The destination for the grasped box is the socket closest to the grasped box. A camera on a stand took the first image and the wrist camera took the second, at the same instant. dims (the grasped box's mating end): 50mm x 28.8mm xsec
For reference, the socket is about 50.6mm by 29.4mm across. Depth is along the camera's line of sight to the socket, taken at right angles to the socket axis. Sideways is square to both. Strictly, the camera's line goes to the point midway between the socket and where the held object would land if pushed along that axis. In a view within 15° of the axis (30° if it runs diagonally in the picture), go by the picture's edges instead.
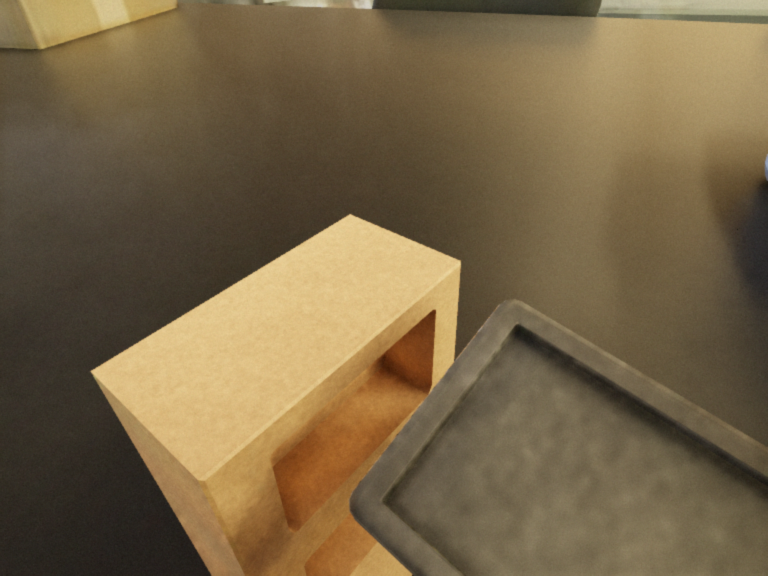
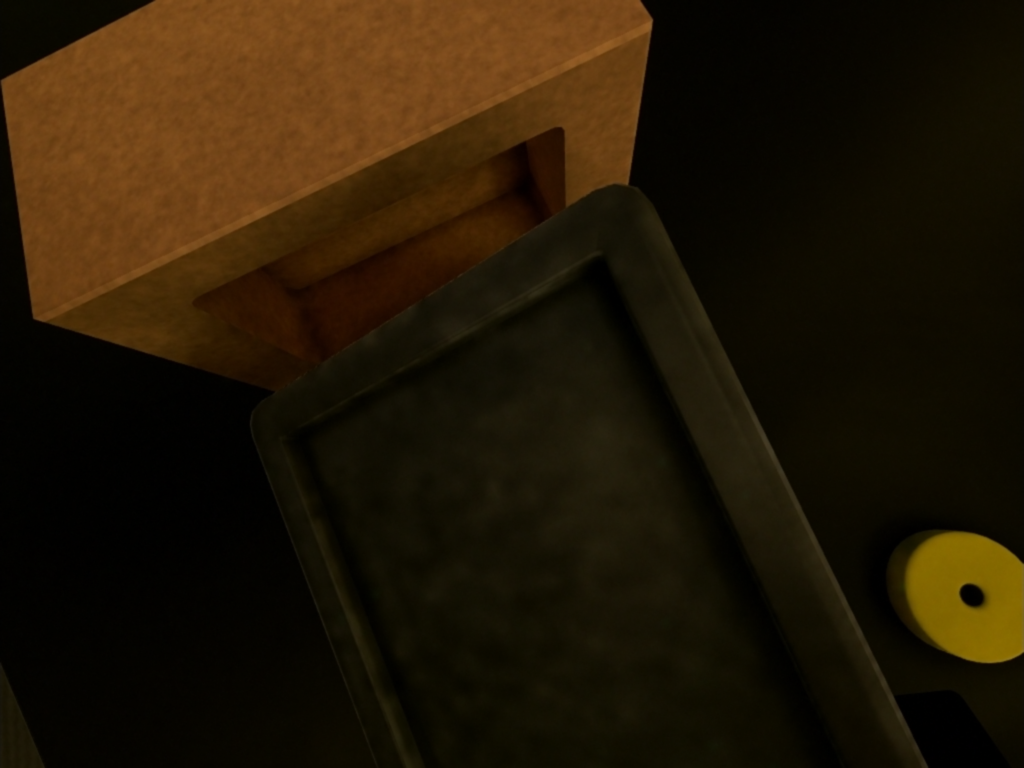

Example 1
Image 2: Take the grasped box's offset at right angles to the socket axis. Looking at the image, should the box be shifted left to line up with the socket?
Yes
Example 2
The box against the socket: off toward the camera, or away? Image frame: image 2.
toward the camera
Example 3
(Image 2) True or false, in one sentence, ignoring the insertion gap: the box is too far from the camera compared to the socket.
False, it is not too far from the camera.
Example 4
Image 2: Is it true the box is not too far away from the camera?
Yes
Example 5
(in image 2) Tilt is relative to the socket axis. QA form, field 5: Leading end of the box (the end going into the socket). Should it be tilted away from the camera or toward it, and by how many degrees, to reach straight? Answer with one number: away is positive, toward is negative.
7°
